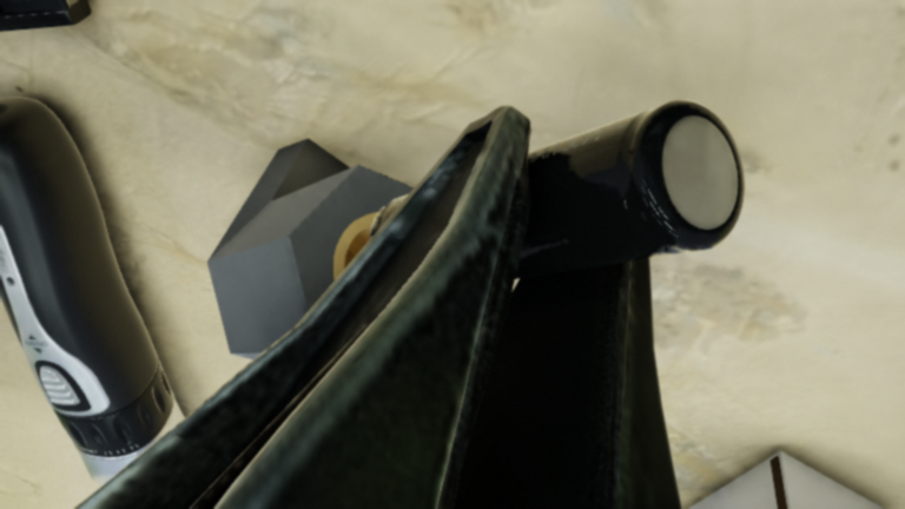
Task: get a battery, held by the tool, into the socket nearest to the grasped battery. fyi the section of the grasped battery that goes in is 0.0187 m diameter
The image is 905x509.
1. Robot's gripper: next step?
Move the battery 4 mm down in the image and 5 mm away from the camera. Then push it straight in.
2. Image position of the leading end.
(408, 246)
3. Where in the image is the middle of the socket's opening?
(387, 271)
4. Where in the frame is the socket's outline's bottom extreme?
(396, 318)
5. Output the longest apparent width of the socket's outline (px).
96 px
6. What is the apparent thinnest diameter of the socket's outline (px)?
82 px
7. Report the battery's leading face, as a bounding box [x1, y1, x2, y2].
[365, 197, 449, 294]
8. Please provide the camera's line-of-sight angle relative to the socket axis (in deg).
31°
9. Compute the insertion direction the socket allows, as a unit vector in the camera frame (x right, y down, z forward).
[-0.58, 0.11, 0.81]
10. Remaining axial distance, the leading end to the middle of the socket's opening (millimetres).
18 mm
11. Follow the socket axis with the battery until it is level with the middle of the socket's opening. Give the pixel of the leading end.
(361, 256)
